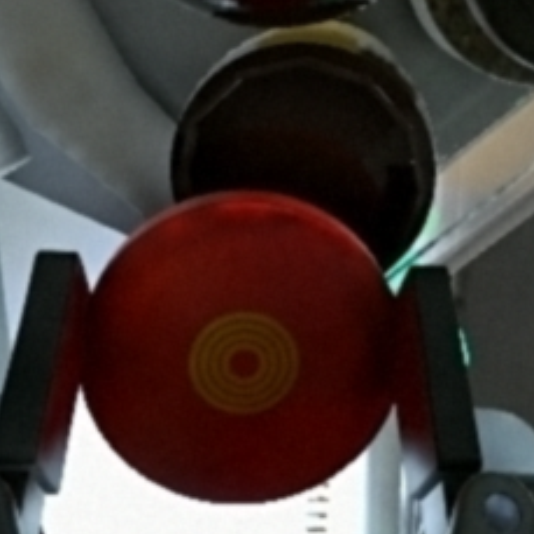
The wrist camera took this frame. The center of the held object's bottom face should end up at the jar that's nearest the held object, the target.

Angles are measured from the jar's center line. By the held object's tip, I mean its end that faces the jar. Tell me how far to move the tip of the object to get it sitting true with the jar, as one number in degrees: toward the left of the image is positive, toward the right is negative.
-8°
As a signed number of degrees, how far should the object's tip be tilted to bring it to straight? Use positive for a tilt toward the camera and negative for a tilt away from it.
+7°
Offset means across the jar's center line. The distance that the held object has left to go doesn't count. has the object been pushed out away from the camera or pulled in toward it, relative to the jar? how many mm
pushed out away from the camera, 28.9 mm
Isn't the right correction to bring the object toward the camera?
Yes
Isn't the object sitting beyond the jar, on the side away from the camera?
Yes
